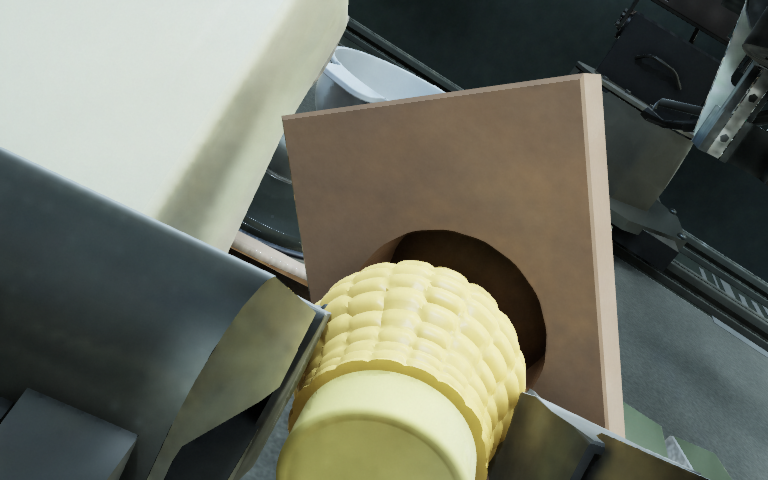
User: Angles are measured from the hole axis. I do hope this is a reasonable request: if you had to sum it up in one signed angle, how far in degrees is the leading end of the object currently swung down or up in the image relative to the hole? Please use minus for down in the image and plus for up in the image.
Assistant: +6°
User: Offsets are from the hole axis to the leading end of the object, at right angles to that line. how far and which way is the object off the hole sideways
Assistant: 1.1 mm left
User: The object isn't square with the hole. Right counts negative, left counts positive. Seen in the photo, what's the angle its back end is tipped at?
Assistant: -11°
